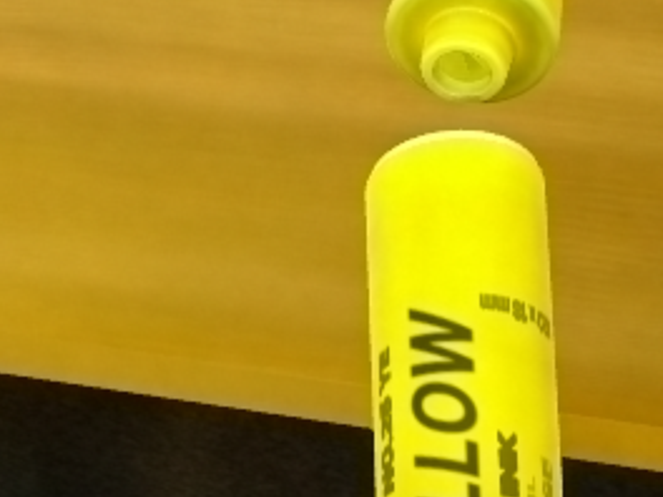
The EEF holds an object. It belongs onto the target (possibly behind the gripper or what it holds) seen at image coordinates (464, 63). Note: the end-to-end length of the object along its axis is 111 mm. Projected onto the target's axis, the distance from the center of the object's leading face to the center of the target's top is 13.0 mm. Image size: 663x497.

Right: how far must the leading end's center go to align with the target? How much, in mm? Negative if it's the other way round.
-1.7
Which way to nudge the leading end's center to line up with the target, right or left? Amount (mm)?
left, 1.7 mm
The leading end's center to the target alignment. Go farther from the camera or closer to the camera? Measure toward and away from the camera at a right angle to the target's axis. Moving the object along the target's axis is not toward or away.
closer
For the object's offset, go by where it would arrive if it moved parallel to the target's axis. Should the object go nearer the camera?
Yes
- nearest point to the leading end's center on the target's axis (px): [443, 150]
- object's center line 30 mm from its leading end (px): [466, 437]
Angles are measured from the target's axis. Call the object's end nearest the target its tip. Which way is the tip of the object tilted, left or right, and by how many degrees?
Left, 14 degrees
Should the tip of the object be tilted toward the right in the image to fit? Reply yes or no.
yes
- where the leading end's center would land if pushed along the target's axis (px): [474, 90]
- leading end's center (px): [453, 177]
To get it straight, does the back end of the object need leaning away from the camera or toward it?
Toward the camera
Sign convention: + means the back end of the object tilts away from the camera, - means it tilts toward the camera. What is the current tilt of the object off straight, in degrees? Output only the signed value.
+8
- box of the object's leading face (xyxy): [366, 125, 542, 225]
